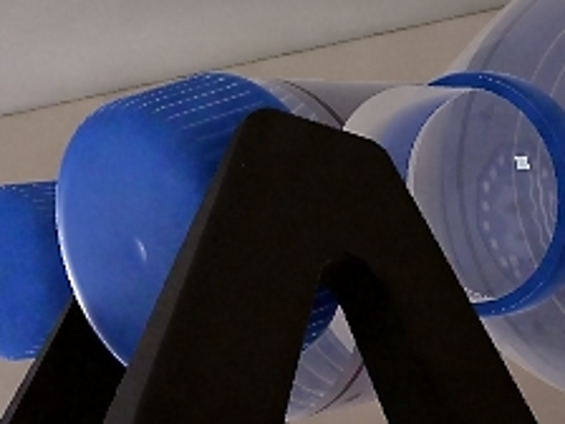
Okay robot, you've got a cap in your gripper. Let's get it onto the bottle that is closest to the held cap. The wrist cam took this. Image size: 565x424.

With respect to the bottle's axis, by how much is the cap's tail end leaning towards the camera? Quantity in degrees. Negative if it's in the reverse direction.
-4
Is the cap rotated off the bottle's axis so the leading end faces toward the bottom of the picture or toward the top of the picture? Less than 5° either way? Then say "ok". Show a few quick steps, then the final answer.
Leading end at (239, 214)
10 mm back along its center line: (162, 243)
If it were straight, that would be at (163, 220)
The difference has a component of 22.5 px toward the bottom of the picture
At about 10.6 px/mm, that's 22.5 / 10.6 = 2.1 mm
Its tail end leans asin(2.1 / 10) = 12° that way, so its leading end points toward the top of the picture
Answer: up
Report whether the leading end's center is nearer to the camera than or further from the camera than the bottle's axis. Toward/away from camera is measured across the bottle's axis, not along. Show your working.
Leading end at (239, 214), bottle at (408, 197)
Gap along the axis ≈ 25.1 mm
Pushed straight on, it lands at (397, 203)
Its miss has a component of 11.7 px further from the camera
Scale that way ≈ 6.82 px/mm
Offset = 11.7 / 6.82 = 1.7 mm
Answer: further
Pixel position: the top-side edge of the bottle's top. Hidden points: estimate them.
(398, 85)
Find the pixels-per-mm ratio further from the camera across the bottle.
6.9
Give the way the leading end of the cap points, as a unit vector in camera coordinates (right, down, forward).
[0.74, -0.18, 0.65]
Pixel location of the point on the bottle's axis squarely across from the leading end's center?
(250, 208)
